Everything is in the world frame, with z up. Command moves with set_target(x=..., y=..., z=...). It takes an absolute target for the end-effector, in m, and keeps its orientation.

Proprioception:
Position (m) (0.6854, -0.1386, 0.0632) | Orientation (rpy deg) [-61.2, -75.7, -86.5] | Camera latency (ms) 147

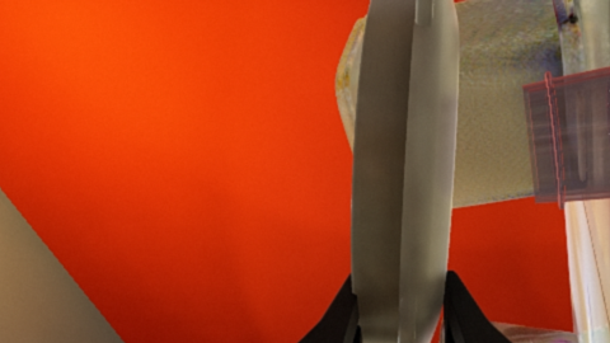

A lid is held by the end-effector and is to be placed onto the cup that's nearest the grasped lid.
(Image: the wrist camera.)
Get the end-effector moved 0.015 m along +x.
set_target(x=0.7004, y=-0.1386, z=0.0632)
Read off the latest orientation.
[-61.2, -75.7, -86.5]
